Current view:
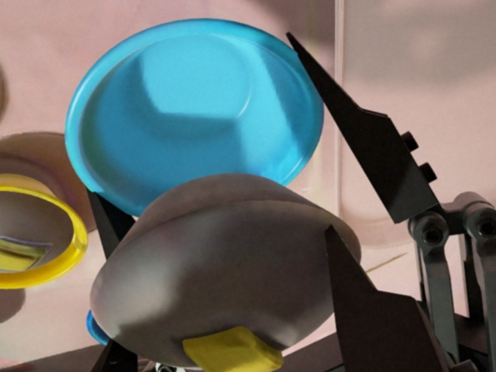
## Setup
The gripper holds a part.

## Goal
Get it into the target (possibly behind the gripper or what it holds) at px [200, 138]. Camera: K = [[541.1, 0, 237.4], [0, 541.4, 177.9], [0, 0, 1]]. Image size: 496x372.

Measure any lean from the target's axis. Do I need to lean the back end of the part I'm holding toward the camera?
Yes.

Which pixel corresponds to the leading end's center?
(217, 225)

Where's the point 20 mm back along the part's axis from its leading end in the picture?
(232, 294)

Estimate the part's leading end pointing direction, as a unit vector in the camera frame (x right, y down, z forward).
[-0.20, -0.74, 0.64]

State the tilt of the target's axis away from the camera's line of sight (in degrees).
41

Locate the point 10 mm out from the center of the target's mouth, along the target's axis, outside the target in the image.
(205, 161)

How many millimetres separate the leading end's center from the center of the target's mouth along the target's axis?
33.8 mm

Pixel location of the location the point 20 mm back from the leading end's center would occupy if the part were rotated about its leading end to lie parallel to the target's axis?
(231, 291)

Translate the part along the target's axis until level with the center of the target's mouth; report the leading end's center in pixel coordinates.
(198, 139)
